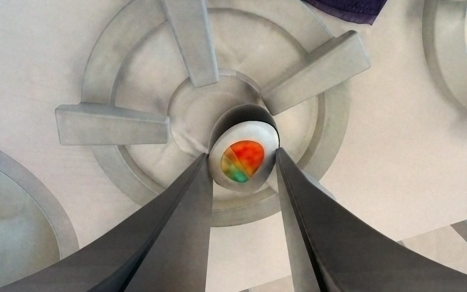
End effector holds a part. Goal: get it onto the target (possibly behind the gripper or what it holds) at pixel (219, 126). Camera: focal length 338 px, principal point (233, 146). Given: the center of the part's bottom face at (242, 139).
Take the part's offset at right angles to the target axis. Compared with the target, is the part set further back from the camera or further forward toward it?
Further back

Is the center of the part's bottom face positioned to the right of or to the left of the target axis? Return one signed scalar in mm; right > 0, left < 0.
10

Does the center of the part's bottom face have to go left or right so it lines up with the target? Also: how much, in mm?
left, 10 mm

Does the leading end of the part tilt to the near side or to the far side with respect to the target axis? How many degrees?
far side, 5°

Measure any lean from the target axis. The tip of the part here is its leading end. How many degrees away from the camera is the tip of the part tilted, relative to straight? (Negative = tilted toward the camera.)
5°

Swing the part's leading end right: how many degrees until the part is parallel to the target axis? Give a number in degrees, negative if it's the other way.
-1

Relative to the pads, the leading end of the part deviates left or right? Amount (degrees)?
left, 5°

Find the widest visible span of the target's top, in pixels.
74 px

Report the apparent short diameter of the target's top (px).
68 px

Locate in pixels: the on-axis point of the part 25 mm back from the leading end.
(246, 162)

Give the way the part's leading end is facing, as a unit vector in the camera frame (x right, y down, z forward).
[-0.03, -0.36, 0.93]

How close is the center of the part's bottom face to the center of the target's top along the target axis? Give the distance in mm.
13 mm

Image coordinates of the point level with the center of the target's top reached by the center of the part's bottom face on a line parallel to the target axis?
(240, 127)
